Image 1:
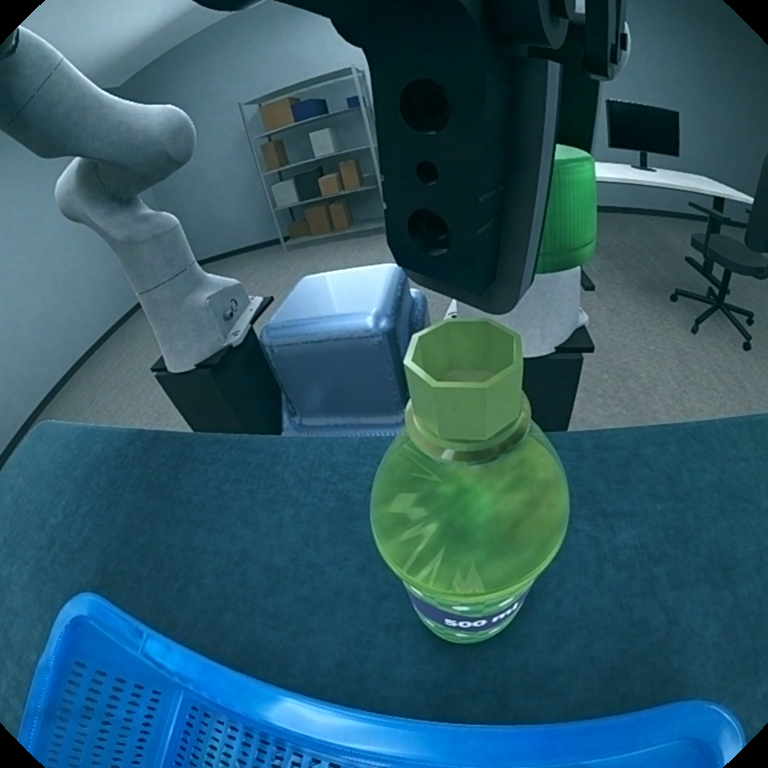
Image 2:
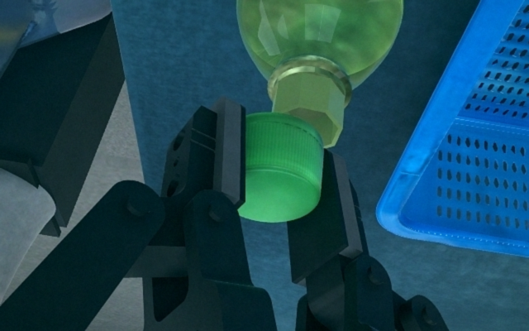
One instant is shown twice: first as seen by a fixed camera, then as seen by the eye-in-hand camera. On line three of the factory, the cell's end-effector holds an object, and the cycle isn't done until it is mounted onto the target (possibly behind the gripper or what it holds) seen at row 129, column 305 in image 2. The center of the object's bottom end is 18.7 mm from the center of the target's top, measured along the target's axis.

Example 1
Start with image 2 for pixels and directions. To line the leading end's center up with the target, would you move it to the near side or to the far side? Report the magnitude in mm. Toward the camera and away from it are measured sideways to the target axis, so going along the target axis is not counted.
far side, 12.7 mm
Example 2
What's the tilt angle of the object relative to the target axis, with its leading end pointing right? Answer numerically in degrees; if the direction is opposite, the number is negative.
-4
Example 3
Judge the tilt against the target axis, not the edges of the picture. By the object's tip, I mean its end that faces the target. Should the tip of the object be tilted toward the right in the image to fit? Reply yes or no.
yes
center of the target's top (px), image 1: (465, 348)
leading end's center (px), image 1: (518, 240)
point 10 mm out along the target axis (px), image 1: (462, 305)
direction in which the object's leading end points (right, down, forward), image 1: [0.20, 0.70, 0.68]
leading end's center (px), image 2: (271, 145)
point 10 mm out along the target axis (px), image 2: (303, 153)
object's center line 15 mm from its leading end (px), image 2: (268, 187)
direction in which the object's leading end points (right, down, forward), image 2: [0.07, -0.81, 0.58]
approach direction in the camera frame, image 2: [0.13, -0.80, 0.58]
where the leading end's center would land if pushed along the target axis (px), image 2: (279, 99)
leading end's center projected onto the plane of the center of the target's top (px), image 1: (518, 319)
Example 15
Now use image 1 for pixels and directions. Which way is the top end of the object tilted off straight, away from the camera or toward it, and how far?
Toward the camera, 3 degrees
